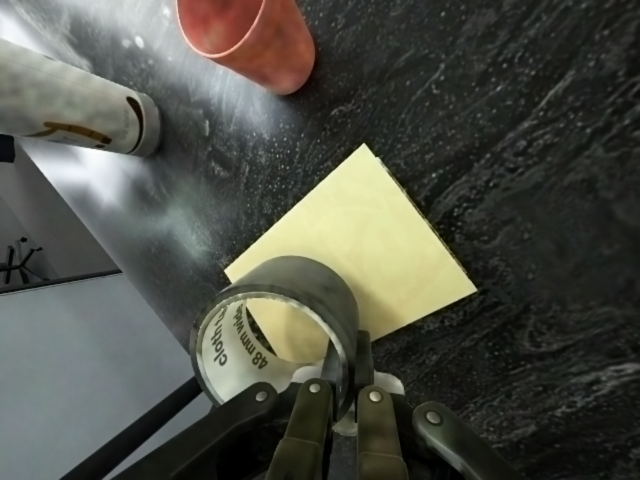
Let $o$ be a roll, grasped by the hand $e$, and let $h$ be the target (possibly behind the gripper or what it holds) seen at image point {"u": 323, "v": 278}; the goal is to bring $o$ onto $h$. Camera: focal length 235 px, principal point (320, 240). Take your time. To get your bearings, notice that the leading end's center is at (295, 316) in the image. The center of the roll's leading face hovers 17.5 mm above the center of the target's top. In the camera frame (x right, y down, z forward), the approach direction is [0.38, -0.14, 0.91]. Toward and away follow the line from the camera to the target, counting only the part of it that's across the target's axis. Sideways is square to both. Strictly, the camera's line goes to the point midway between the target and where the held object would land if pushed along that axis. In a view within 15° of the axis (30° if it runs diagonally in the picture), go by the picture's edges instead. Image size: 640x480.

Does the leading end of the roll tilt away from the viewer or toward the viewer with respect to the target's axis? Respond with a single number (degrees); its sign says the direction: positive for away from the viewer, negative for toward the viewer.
+7
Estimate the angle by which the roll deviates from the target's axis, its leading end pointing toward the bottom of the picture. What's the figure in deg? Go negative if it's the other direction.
-11
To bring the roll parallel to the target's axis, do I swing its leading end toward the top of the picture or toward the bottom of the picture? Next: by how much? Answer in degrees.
Down, 11°
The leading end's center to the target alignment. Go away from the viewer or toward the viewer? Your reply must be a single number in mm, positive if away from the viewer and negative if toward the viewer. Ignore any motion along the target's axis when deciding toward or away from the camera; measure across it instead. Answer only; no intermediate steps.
-26.3
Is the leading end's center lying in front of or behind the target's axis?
Behind
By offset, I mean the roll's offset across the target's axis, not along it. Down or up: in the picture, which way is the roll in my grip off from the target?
down
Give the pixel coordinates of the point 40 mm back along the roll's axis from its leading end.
(274, 355)
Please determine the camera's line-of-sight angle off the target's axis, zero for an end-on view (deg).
28°
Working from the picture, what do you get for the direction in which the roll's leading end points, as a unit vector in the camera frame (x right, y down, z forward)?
[0.18, -0.20, 0.96]
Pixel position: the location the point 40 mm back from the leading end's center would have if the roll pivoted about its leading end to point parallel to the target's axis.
(260, 348)
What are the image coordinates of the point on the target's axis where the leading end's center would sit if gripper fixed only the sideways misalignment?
(313, 286)
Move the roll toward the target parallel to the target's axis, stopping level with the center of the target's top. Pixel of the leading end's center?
(306, 306)
